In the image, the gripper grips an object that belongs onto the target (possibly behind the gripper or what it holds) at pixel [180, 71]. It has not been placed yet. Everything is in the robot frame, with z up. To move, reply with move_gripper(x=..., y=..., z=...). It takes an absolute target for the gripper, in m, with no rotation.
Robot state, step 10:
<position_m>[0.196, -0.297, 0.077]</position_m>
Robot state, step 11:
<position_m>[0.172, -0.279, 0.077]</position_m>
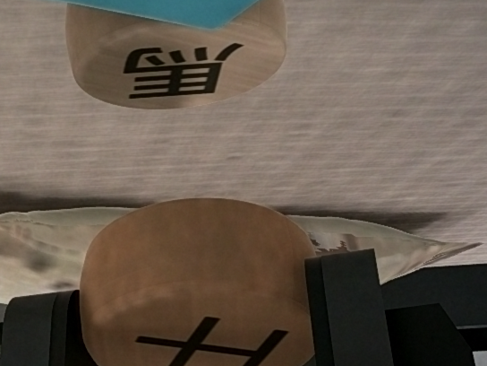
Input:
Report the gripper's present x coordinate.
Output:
0.172
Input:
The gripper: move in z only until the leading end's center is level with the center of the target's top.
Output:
move_gripper(x=0.172, y=-0.279, z=0.055)
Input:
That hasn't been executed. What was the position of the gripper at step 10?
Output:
[0.196, -0.297, 0.077]
